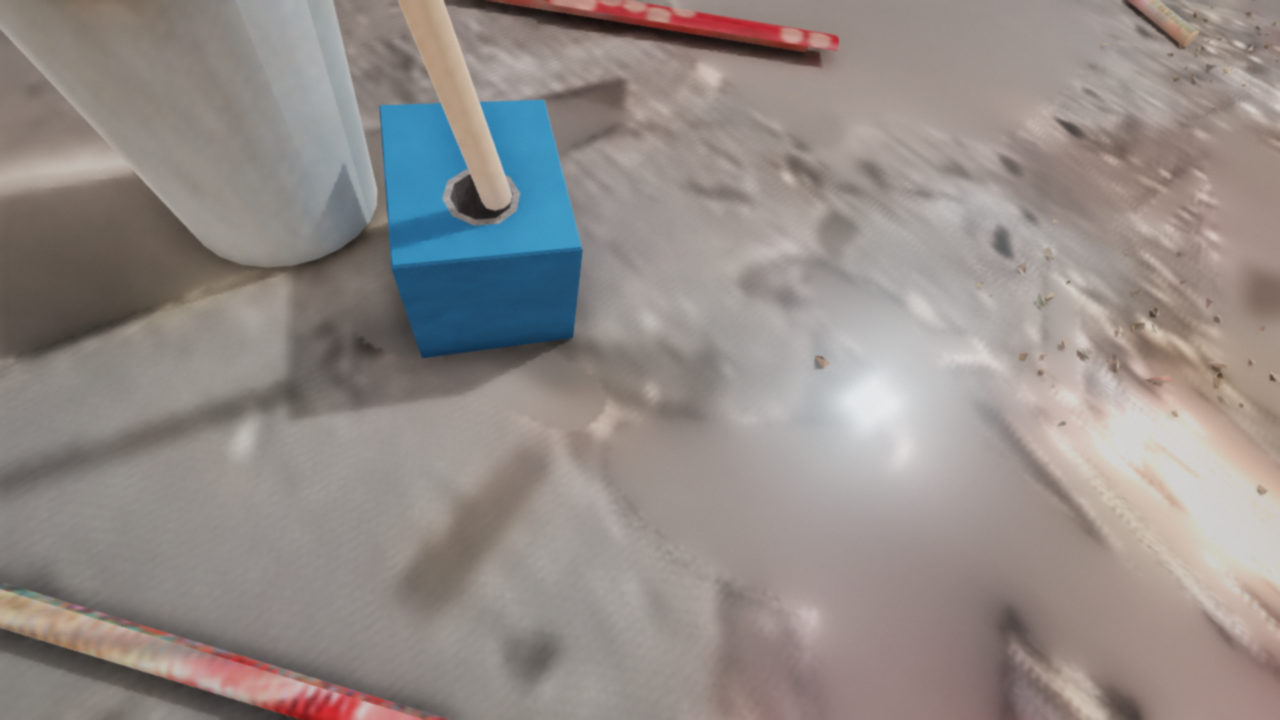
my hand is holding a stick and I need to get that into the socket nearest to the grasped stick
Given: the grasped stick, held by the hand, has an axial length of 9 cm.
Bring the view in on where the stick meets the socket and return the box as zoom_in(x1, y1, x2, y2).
zoom_in(350, 0, 650, 300)
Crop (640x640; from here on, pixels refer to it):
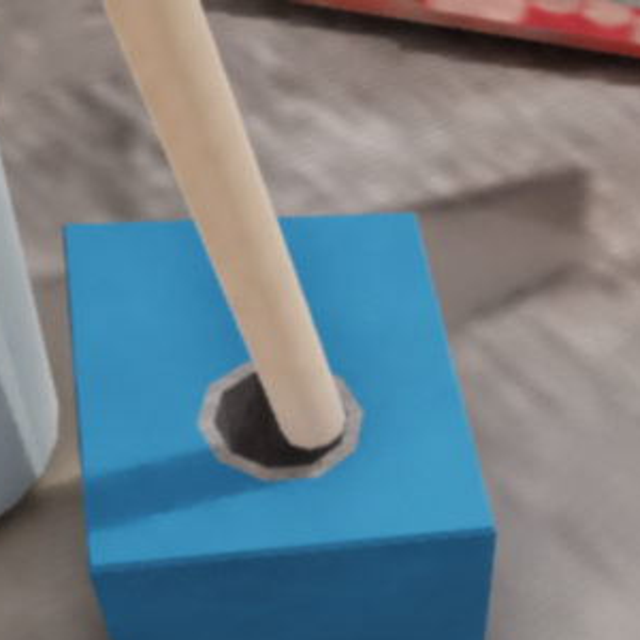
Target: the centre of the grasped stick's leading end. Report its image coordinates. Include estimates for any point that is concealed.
(315, 428)
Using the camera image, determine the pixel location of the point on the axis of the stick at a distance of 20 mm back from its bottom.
(224, 191)
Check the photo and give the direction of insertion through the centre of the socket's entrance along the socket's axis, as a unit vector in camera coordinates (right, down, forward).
[-0.15, 0.48, 0.87]
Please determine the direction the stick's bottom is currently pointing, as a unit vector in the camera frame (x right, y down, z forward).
[0.07, 0.50, 0.86]
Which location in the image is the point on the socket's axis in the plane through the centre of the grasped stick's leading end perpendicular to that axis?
(279, 401)
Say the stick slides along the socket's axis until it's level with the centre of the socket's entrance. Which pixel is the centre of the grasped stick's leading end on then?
(316, 444)
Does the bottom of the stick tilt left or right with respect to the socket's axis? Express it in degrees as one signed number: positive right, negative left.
13
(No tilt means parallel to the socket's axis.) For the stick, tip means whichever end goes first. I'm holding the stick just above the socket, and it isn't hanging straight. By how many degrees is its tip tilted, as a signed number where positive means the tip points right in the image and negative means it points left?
13°
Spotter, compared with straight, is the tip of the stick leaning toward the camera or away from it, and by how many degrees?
Toward the camera, 4°
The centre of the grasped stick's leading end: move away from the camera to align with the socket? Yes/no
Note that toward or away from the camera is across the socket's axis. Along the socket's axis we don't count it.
Yes
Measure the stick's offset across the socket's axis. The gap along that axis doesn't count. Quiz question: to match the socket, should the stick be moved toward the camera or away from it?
Away from it
